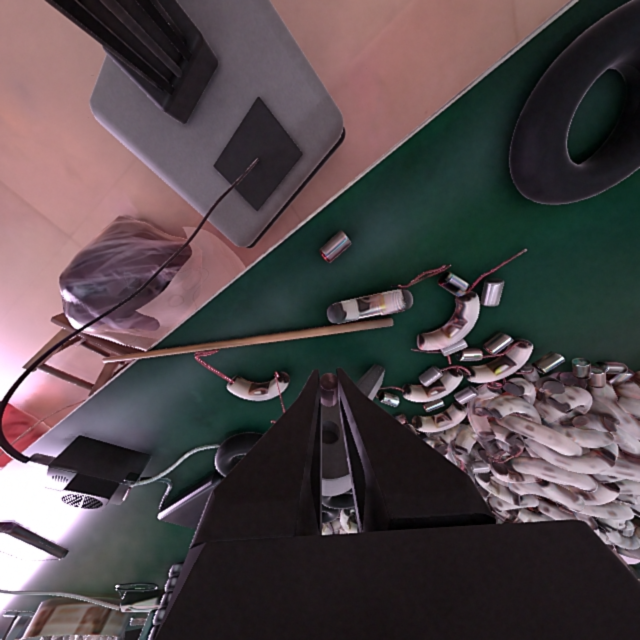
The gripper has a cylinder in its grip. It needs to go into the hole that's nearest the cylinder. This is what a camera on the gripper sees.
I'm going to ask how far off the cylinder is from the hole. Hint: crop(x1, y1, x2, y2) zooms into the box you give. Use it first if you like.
crop(260, 340, 390, 470)
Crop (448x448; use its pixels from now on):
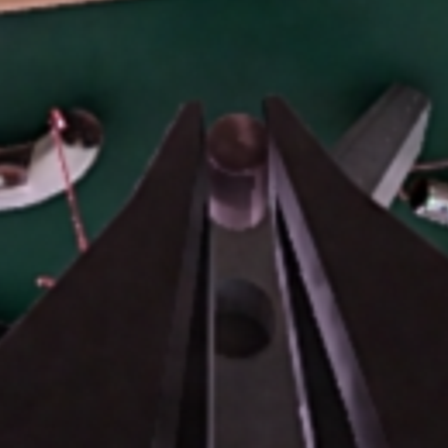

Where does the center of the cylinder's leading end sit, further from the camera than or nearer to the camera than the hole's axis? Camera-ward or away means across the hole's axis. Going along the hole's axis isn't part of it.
Further

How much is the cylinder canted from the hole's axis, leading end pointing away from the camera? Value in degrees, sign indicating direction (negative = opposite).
10

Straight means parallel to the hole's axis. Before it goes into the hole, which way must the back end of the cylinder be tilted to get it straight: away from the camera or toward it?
The back end must be tilted 10° away from the camera.
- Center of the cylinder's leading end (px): [236, 200]
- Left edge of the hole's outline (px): [194, 313]
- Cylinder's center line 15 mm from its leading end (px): [238, 153]
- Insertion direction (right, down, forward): [0.00, 0.87, 0.49]
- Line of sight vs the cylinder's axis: 29 degrees
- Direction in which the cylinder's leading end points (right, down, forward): [0.00, 0.77, 0.64]
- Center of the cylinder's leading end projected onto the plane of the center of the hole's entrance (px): [233, 290]
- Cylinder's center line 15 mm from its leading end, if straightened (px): [238, 139]
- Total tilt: 10 degrees
